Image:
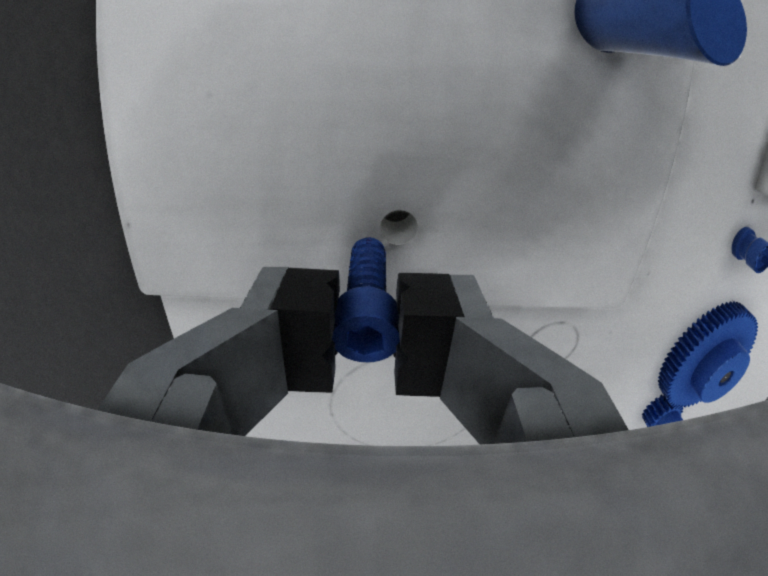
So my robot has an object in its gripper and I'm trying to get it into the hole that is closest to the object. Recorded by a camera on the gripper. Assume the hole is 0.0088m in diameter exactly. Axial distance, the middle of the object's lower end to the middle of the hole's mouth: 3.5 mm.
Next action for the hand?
Tilt the object's rear end 6° towards the camera, pivoting on its leading end. Move the object 8 mm right and 4 mm towards the camera. Then push it straight in.
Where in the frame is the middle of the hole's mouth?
(399, 228)
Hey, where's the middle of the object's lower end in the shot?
(368, 251)
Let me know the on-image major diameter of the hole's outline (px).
37
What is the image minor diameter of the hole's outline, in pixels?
33
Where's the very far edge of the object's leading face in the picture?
(370, 265)
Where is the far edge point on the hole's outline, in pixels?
(399, 244)
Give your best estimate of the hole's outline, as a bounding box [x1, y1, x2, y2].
[380, 211, 417, 244]
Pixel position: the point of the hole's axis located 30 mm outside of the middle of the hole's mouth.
(410, 299)
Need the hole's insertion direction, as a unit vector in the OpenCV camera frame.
[-0.03, -0.55, 0.84]
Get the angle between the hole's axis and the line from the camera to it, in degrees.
25
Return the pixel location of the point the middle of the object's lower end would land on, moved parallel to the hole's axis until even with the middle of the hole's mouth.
(368, 245)
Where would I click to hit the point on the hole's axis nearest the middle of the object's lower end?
(400, 234)
